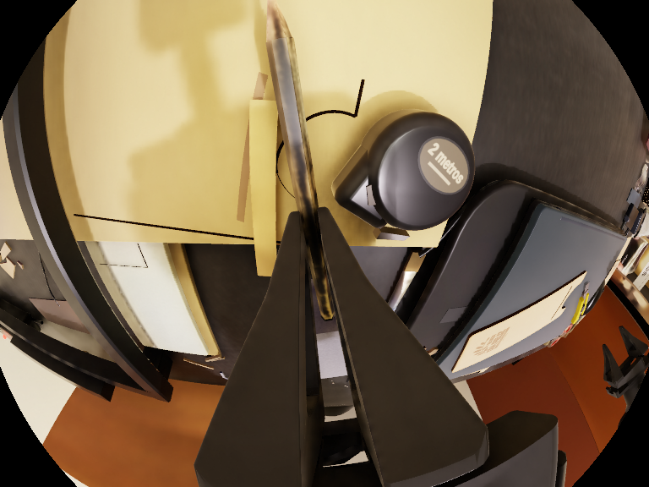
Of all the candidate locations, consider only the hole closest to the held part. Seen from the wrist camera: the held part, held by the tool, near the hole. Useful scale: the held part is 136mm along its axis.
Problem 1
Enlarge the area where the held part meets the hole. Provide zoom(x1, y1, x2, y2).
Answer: zoom(290, 250, 390, 350)
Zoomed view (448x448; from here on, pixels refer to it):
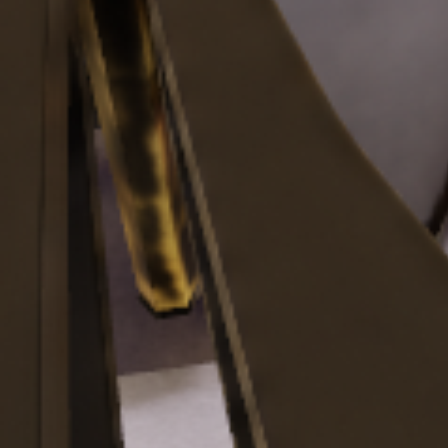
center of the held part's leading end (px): [168, 286]
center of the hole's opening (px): [169, 293]
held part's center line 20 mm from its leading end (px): [150, 189]
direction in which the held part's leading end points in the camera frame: [0.11, 0.74, 0.67]
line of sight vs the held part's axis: 31 degrees
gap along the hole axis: 3.6 mm
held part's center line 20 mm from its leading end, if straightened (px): [146, 172]
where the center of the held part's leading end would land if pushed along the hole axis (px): [171, 304]
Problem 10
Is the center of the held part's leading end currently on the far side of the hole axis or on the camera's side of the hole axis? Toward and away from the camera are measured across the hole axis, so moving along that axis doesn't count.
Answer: camera's side
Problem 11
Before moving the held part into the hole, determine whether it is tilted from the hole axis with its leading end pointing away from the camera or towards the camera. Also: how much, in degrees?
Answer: 7 degrees away
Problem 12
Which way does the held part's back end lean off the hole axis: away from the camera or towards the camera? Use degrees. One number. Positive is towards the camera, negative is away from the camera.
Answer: +7
